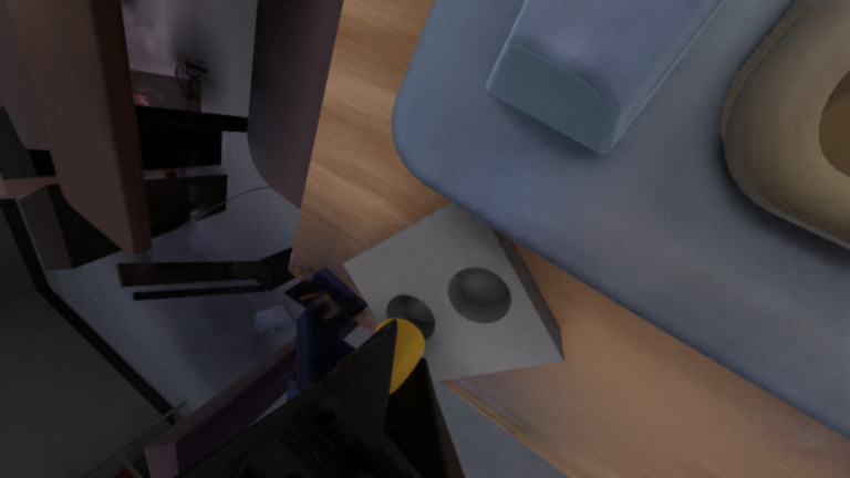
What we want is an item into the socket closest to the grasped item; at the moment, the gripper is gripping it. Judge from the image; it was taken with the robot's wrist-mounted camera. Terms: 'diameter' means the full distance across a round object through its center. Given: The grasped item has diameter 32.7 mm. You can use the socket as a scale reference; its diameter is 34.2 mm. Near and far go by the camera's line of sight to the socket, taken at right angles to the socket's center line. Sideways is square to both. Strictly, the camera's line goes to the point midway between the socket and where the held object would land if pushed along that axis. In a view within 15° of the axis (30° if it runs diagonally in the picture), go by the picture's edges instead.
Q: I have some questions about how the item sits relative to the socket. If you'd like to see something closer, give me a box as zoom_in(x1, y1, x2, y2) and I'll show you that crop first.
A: zoom_in(360, 270, 480, 390)
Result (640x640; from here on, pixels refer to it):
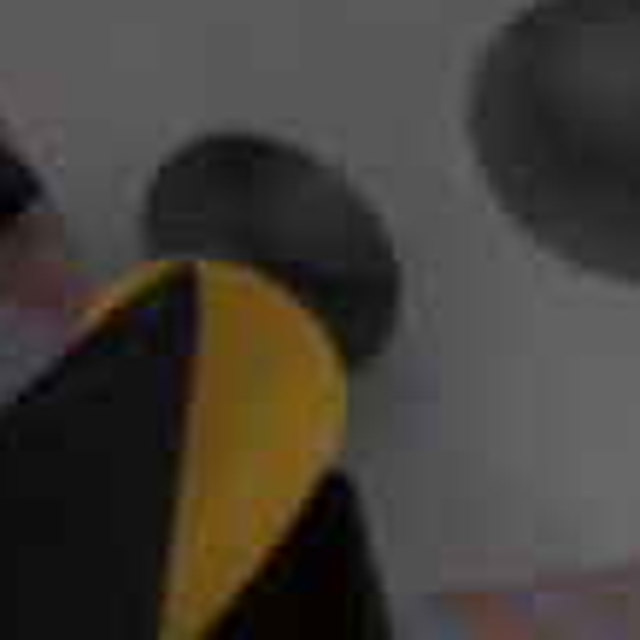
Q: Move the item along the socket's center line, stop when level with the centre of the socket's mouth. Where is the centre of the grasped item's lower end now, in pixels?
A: x=241, y=332
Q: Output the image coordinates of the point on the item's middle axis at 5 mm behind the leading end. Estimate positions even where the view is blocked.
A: x=200, y=401
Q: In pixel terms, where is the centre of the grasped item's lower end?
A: x=213, y=372
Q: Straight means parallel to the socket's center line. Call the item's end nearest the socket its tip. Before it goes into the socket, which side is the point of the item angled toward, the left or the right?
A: It's angled toward the left.
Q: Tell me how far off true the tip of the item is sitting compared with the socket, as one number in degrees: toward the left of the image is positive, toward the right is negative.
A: 9°
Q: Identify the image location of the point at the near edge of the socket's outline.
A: x=331, y=169
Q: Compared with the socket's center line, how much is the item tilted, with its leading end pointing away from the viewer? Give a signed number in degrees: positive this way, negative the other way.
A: 6
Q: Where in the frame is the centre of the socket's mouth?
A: x=266, y=260
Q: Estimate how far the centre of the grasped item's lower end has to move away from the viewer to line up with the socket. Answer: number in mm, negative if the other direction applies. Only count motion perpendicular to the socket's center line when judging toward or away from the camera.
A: -12
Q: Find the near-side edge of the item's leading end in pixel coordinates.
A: x=277, y=280
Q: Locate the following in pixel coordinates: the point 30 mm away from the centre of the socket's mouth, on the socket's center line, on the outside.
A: x=138, y=436
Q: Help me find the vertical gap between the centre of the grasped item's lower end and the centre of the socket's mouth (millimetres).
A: 7 mm
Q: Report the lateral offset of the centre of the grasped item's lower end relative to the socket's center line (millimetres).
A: 12 mm
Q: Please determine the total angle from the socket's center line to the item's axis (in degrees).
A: 10°
